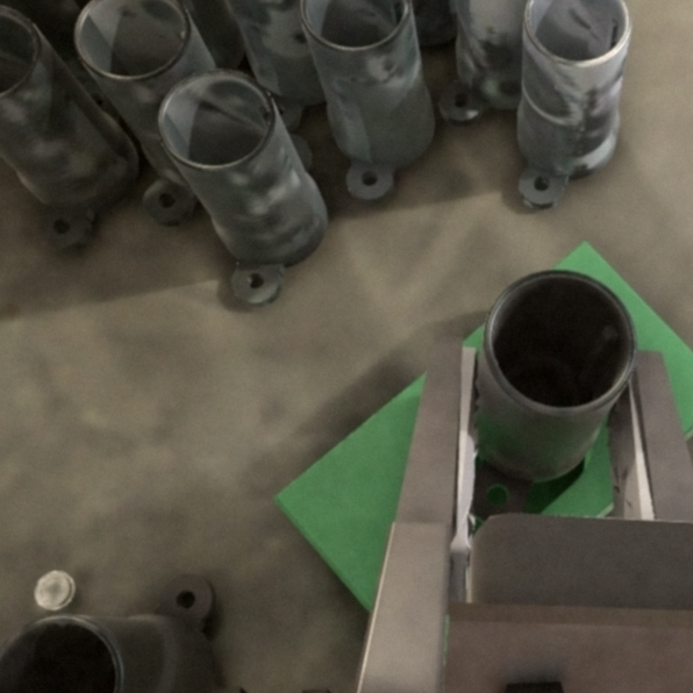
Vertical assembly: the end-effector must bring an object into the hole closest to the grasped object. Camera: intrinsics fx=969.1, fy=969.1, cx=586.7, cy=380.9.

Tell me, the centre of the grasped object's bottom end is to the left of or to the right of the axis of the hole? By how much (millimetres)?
2 mm right
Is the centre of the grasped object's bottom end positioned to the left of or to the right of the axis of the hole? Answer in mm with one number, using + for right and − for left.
2
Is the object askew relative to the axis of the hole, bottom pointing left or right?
Left
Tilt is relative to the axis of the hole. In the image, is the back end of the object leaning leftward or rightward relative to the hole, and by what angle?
Rightward, 4°
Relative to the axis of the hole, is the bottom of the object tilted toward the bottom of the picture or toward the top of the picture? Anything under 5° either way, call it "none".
none
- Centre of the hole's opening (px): (522, 430)
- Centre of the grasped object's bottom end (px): (531, 417)
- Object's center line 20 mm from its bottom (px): (542, 388)
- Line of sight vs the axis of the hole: 12°
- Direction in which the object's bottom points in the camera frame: [-0.15, 0.27, 0.95]
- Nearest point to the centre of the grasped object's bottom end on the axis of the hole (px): (522, 418)
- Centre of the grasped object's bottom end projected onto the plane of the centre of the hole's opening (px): (530, 429)
